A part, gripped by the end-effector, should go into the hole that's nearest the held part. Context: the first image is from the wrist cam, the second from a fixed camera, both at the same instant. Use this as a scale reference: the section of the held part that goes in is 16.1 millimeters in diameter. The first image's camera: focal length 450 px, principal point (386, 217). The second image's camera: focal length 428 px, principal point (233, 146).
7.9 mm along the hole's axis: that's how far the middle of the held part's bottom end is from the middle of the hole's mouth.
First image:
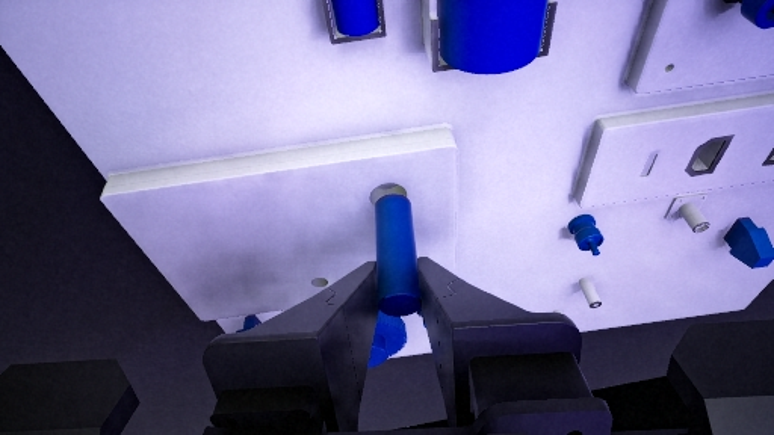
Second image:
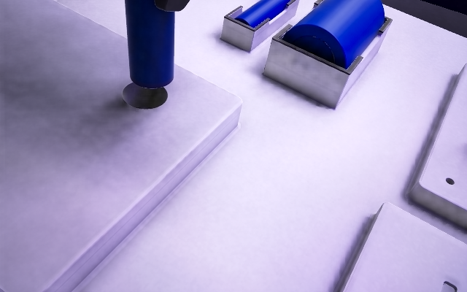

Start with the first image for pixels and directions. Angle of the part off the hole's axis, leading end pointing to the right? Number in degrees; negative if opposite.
3.2
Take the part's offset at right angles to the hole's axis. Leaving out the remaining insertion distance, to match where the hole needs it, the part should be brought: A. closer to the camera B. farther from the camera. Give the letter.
B
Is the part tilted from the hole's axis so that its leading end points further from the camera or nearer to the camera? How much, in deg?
0.0°
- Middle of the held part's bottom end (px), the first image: (392, 206)
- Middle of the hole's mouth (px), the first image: (388, 197)
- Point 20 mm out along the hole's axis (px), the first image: (393, 230)
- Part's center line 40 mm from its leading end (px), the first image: (398, 283)
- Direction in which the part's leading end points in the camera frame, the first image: [-0.04, -0.74, 0.67]
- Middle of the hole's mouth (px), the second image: (145, 94)
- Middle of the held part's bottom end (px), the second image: (152, 76)
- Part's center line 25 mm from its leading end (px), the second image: (150, 13)
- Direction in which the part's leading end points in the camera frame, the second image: [-0.11, 0.72, 0.69]
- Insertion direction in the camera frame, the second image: [-0.16, 0.69, 0.71]
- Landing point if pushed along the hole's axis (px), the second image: (151, 93)
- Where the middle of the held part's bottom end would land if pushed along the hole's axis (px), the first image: (391, 193)
